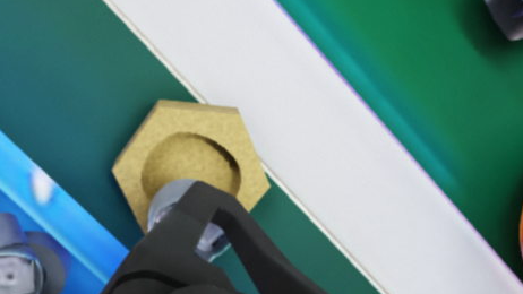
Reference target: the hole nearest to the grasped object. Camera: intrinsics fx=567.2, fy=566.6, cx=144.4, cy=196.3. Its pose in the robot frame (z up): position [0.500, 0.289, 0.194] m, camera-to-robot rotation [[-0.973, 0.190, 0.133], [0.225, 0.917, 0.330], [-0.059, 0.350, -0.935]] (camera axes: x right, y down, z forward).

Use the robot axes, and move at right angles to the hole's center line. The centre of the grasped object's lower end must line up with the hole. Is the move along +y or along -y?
-y
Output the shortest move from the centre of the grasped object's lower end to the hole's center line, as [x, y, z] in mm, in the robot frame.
[-1.7, -9.1, 0.0]
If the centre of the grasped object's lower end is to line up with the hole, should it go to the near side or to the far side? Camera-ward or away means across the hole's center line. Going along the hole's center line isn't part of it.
Near side
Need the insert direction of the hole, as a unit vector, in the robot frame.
[0.00, 0.00, -1.00]
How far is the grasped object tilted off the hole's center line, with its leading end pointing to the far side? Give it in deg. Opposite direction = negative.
-12
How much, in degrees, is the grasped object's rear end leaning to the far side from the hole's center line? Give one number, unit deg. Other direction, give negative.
12
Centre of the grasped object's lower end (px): (191, 213)
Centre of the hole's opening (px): (190, 179)
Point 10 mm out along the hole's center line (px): (191, 189)
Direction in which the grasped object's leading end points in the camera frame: [0.03, -0.53, 0.85]
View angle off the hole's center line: 19°
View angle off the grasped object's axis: 34°
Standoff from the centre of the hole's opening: 8.0 mm
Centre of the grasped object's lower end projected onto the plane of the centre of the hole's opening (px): (191, 205)
